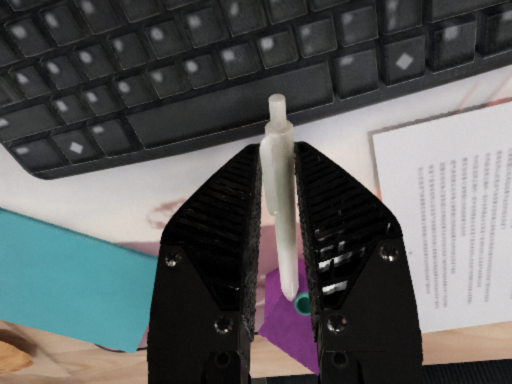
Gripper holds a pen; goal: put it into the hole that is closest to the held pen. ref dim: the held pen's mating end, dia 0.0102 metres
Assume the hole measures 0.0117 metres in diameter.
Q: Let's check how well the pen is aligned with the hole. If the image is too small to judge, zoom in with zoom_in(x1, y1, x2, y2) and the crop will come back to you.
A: zoom_in(240, 250, 340, 350)
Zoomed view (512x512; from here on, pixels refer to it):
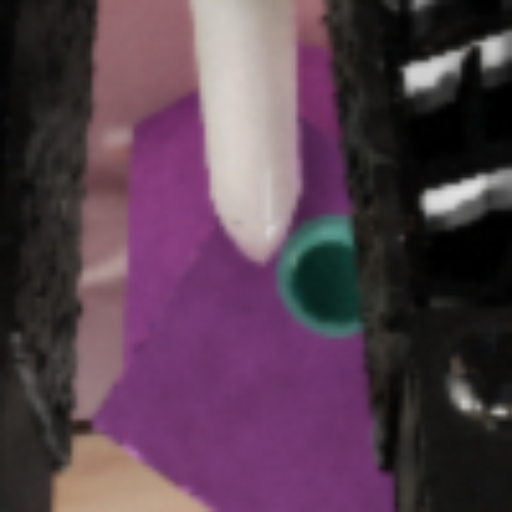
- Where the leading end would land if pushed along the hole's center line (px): (260, 261)
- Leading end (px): (259, 258)
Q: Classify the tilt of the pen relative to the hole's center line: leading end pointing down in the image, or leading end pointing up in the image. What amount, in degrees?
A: Down, 22°
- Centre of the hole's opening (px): (335, 275)
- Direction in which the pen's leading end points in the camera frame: [0.10, 0.68, 0.73]
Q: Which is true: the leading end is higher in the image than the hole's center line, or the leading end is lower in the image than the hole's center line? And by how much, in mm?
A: Higher, 1.7 mm
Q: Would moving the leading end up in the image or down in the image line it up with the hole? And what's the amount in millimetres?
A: Down, 1.7 mm
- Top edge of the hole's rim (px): (333, 225)
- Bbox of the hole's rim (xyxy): [288, 226, 383, 324]
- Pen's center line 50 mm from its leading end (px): (242, 30)
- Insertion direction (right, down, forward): [0.11, 0.35, 0.93]
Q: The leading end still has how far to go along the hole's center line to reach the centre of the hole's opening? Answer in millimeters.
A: Can't tell exactly from nearly end-on: probably 0 to 12 mm. A look from the side would help.
